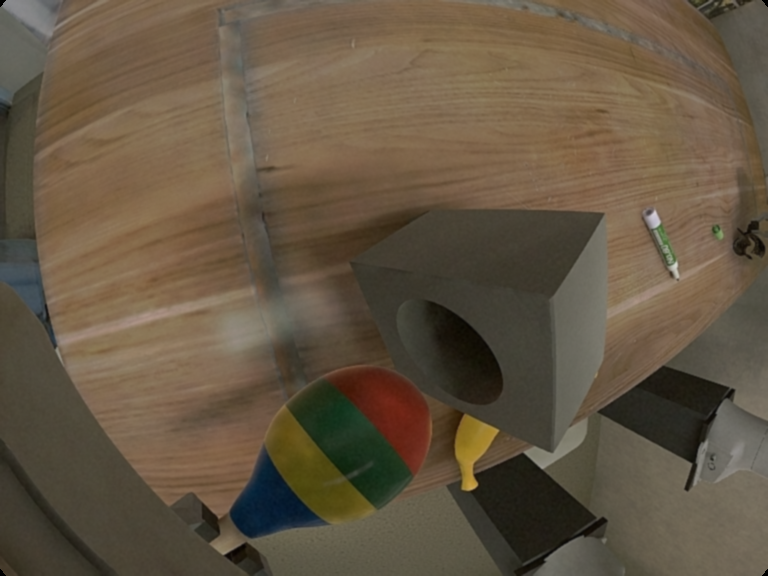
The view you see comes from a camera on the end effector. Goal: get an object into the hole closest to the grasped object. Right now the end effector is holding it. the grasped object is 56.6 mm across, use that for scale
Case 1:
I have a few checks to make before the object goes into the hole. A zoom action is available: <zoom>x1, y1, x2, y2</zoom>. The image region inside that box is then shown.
<zoom>190, 136, 630, 576</zoom>
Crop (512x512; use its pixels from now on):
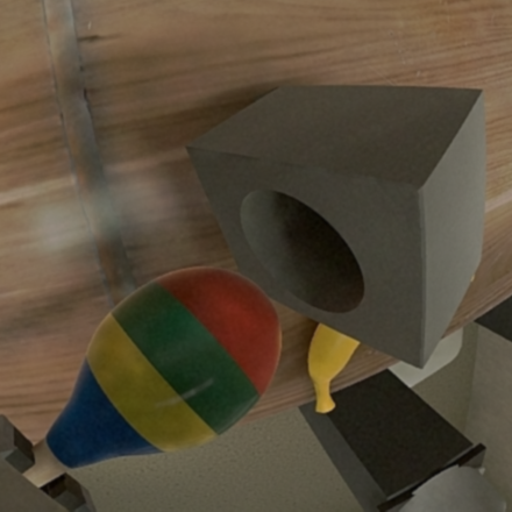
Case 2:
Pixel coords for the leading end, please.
(260, 291)
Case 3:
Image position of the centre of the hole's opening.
(297, 256)
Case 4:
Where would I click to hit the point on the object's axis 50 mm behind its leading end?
(152, 383)
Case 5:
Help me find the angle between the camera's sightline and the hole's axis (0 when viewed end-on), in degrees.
61 degrees
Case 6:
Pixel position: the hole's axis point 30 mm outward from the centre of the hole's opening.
(241, 310)
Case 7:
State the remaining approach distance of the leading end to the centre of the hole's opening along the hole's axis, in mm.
19 mm
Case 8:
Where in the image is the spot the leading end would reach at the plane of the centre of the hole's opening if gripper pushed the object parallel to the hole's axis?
(293, 259)
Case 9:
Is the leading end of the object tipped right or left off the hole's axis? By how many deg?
Right, 1 degree
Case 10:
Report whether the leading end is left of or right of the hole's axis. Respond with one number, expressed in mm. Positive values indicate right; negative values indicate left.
0
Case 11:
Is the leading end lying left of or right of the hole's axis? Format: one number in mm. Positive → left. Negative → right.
0
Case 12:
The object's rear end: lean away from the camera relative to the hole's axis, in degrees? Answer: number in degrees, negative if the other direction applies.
5
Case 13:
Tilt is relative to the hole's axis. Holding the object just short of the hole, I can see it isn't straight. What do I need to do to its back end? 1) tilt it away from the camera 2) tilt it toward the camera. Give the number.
2
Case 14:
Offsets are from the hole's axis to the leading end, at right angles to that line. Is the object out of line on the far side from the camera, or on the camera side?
On the far side from the camera, 4 mm.
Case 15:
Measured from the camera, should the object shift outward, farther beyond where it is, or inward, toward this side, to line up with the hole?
Inward
